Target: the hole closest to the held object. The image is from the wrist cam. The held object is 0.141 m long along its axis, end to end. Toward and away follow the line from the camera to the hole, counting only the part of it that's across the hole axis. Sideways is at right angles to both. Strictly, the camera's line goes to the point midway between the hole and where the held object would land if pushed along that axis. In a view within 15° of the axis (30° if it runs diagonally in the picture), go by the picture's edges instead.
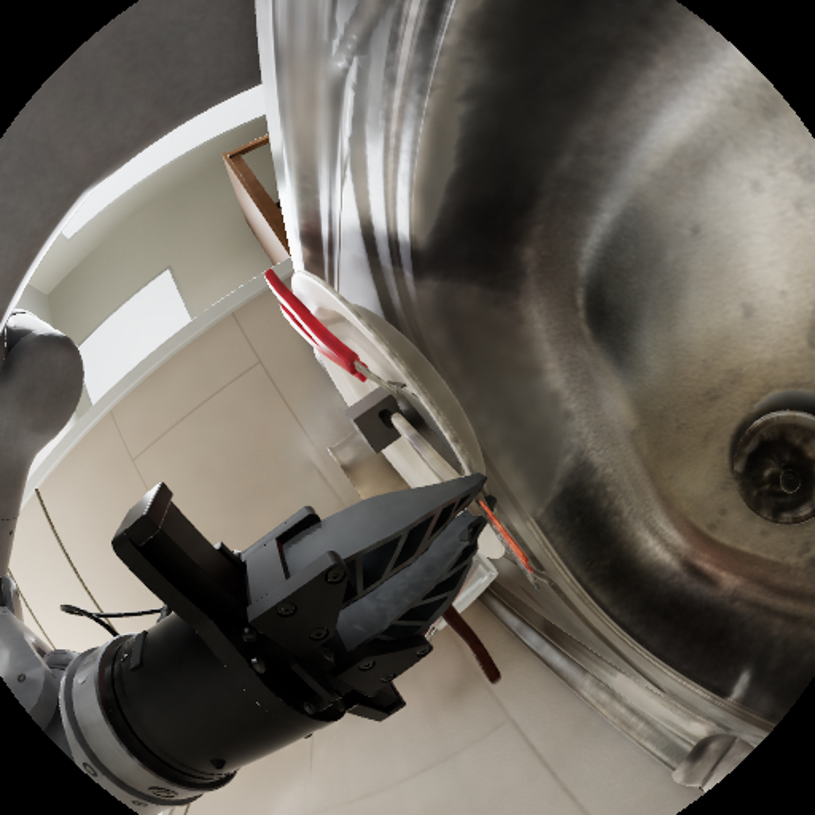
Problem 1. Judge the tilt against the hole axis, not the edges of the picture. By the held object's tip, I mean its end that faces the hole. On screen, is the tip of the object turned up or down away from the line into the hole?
up
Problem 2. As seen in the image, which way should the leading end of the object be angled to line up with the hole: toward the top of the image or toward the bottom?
bottom
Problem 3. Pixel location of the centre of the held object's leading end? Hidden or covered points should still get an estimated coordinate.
[398, 421]
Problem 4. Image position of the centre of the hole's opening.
[388, 418]
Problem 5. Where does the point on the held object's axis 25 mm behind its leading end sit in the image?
[410, 435]
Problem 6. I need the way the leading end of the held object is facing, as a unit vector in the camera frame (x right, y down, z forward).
[-0.29, -0.28, 0.91]
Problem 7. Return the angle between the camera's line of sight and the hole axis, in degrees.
20
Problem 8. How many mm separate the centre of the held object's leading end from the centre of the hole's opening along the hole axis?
Can't tell exactly from this far: about 3 to 27 mm. A closer look would help.
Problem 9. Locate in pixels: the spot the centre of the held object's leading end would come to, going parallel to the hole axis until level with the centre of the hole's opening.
[389, 416]
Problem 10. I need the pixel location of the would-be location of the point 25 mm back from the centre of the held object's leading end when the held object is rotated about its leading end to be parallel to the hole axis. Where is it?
[412, 429]
